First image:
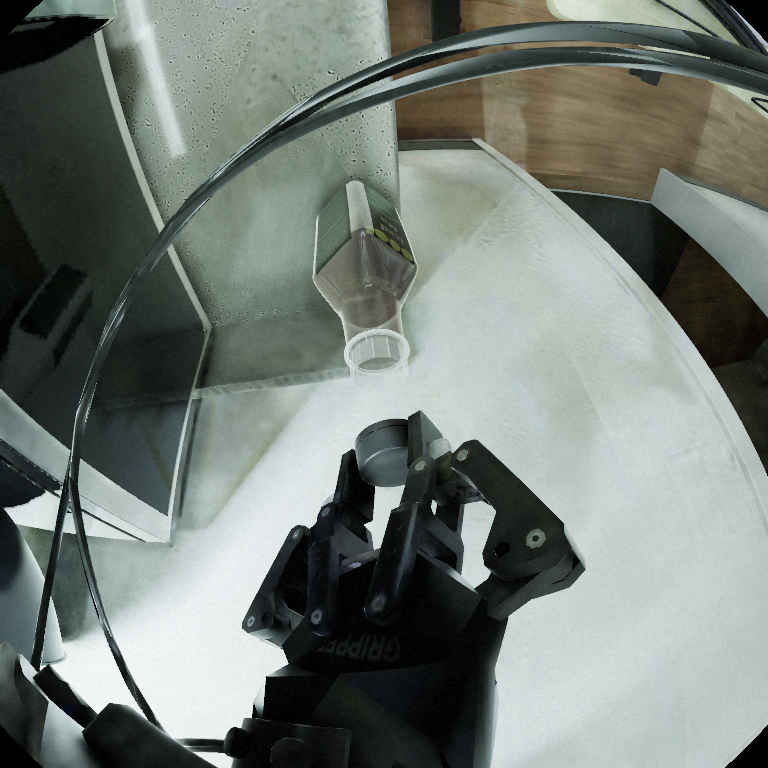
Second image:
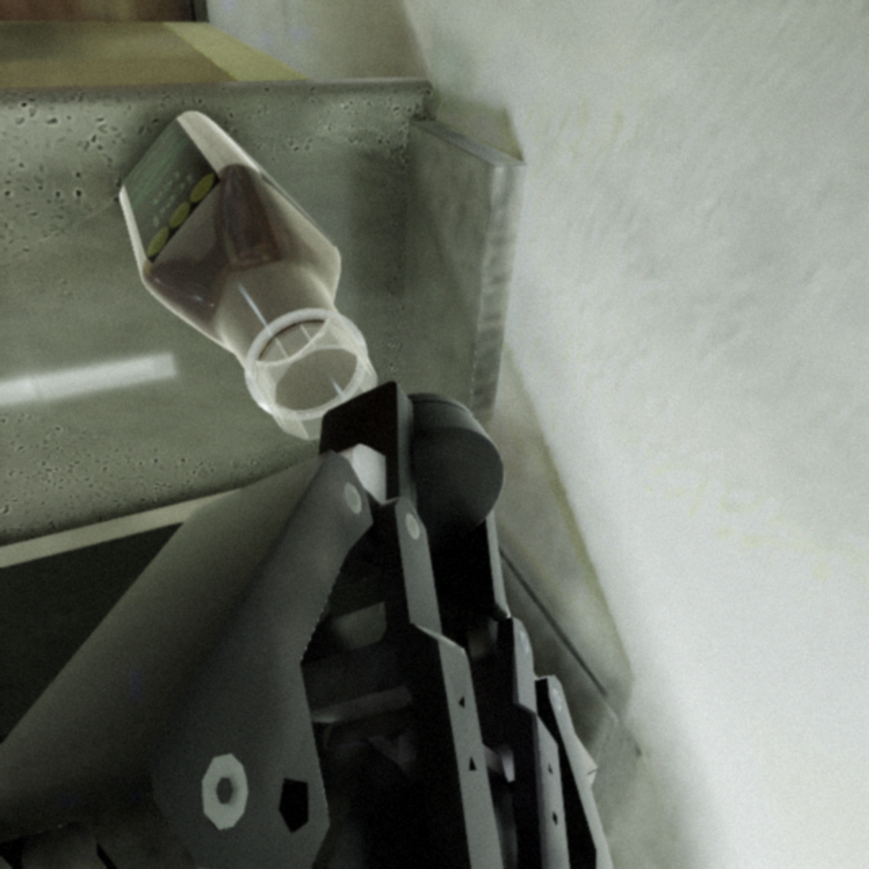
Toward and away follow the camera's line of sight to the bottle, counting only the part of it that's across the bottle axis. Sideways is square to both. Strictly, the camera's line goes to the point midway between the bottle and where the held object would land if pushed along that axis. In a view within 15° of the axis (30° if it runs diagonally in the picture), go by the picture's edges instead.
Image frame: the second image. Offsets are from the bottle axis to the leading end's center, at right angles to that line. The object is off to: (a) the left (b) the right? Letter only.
b
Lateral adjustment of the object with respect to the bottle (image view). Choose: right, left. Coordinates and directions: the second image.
Left
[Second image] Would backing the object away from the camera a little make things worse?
Yes
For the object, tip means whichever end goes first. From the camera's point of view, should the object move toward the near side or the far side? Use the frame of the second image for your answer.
Toward the near side.
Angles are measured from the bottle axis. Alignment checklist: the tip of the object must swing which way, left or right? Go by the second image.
left
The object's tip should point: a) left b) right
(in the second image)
a
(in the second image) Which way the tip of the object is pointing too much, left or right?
It points too much to the right.
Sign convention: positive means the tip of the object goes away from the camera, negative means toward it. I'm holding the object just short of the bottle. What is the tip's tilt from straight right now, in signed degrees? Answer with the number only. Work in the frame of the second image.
6
